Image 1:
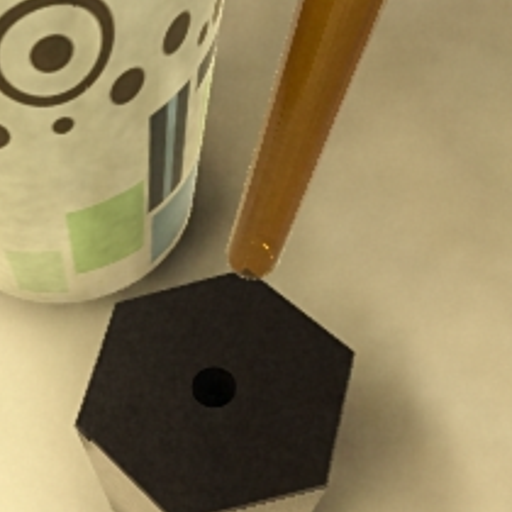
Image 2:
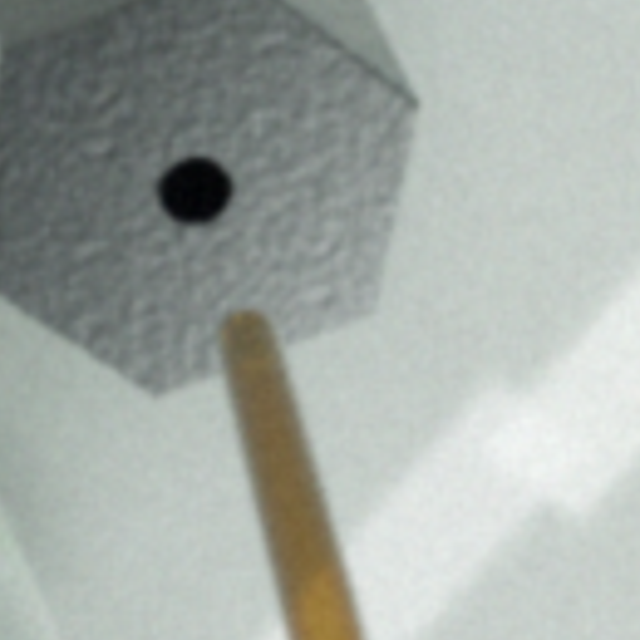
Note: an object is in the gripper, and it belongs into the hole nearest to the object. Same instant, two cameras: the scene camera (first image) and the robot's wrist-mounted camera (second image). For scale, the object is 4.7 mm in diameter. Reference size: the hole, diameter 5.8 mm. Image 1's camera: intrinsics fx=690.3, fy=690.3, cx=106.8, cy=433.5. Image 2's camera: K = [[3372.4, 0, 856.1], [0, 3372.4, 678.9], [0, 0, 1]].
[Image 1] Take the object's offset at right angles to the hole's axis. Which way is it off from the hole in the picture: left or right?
Right
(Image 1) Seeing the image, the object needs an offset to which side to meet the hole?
The left
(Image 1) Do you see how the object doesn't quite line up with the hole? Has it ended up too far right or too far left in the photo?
It's ended up too far right.
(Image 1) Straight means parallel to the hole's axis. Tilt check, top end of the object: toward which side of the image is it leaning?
Right
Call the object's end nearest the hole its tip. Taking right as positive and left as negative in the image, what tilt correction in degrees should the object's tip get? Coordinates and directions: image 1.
7°
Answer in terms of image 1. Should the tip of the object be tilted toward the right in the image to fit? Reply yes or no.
yes
